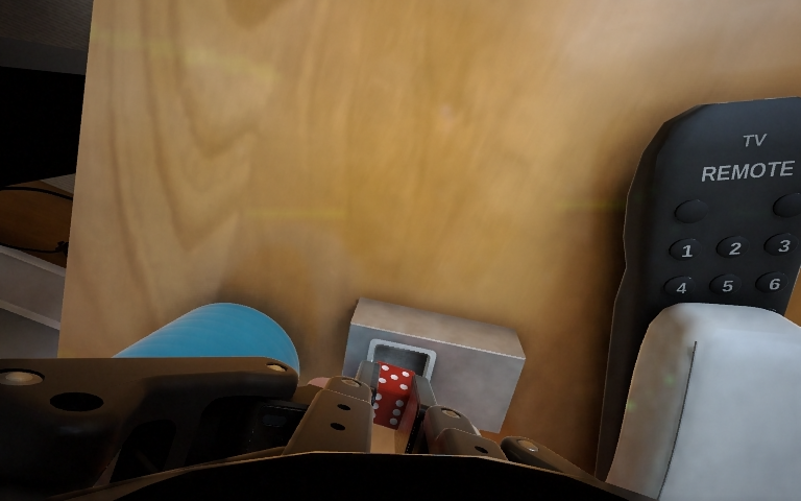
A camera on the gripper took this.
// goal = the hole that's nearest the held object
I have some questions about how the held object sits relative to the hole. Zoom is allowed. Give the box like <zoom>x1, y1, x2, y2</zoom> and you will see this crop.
<zoom>330, 320, 480, 470</zoom>
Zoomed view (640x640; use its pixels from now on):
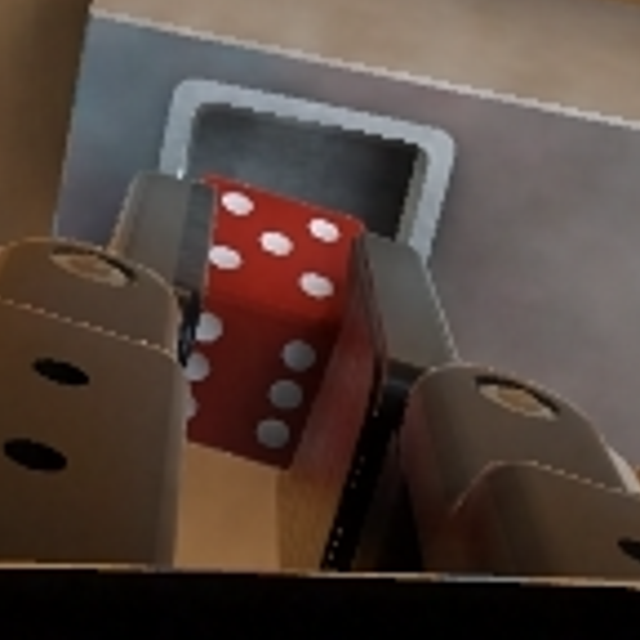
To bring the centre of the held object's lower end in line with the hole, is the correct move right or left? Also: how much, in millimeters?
2.1 mm right
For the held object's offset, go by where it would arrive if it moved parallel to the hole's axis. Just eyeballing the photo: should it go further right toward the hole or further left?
It should go further right.
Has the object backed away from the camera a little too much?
Yes
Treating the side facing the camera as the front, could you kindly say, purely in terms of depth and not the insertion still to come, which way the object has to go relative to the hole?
Toward the front
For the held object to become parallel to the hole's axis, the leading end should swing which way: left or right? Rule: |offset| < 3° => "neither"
neither
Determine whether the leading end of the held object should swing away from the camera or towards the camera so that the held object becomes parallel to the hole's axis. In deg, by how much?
3° towards
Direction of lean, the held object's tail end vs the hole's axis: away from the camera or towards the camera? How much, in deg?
3° towards
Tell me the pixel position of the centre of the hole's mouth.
[291, 222]
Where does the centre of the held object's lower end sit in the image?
[262, 264]
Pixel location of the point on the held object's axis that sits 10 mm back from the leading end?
[247, 337]
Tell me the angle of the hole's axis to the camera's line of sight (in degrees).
37
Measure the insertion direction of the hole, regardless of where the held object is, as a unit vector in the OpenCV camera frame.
[0.08, -0.33, 0.94]
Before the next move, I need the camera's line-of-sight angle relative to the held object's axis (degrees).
35
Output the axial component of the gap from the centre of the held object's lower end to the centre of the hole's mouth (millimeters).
3.5
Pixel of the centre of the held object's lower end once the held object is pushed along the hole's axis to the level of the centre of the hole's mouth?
[265, 239]
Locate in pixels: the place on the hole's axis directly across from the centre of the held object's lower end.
[288, 247]
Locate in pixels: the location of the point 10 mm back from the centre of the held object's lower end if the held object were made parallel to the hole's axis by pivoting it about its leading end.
[250, 343]
